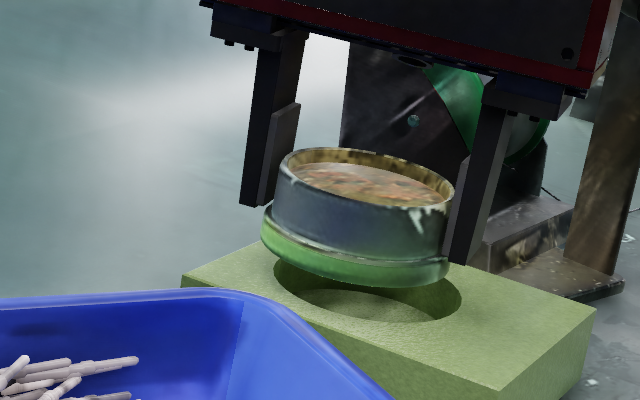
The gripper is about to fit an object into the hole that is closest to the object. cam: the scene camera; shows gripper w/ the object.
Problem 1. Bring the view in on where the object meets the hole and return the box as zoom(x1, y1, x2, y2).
zoom(150, 30, 520, 400)
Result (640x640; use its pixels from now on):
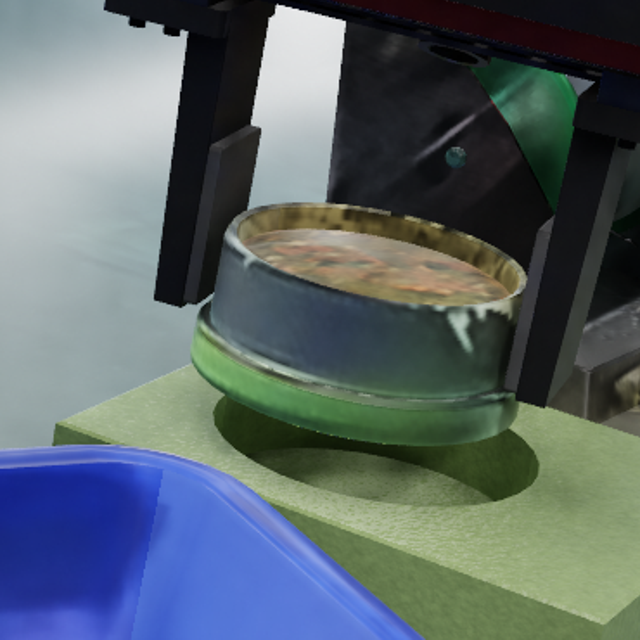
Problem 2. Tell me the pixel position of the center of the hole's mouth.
(376, 437)
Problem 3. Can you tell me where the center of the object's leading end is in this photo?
(353, 383)
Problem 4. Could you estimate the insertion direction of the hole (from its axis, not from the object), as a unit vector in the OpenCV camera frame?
[-0.16, 0.94, 0.31]
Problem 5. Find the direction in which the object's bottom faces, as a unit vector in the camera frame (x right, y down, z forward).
[-0.17, 0.93, 0.31]
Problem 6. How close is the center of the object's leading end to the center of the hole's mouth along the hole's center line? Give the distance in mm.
14 mm
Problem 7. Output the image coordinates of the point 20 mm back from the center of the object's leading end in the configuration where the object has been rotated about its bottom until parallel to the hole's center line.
(368, 299)
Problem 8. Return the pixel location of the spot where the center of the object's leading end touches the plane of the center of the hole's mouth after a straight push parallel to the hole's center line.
(343, 440)
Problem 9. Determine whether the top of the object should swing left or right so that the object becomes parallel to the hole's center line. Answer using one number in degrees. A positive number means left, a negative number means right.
1
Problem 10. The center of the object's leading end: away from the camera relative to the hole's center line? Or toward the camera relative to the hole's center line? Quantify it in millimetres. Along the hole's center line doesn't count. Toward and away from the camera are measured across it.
5 mm toward
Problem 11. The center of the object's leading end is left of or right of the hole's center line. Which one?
left
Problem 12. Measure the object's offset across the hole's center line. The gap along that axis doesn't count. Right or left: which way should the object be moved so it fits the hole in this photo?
right
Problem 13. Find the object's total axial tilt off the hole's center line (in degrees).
1
